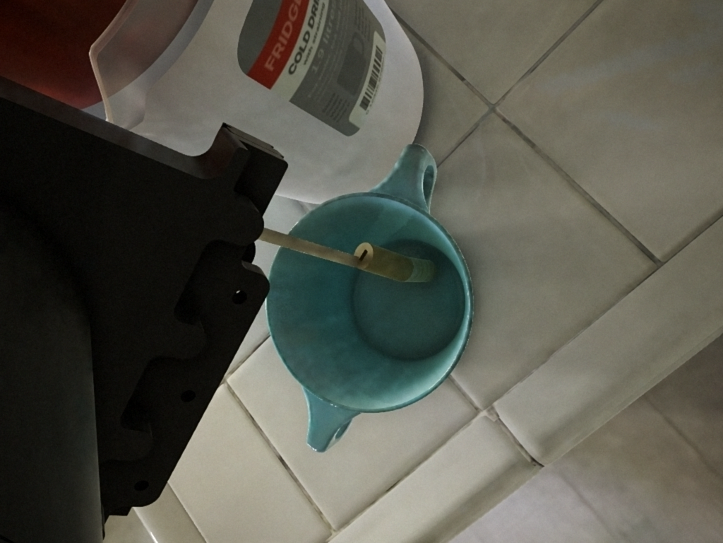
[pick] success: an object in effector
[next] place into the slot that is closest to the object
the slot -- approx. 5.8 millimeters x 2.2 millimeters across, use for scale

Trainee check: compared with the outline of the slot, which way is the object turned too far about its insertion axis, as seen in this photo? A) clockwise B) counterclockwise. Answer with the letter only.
B
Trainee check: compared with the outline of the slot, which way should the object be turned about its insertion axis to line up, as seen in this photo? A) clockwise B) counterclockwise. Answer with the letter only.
A
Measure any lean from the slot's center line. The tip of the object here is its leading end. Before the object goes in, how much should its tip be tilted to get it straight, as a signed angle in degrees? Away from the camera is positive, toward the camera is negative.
-2°
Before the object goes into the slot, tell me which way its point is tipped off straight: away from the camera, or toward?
Away
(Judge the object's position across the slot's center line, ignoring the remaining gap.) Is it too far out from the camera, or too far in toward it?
Too far out from the camera, 2.7 mm.
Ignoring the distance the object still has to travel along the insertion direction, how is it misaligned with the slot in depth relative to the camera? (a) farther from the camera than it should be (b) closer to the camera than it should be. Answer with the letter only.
a
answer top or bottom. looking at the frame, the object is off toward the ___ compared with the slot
bottom
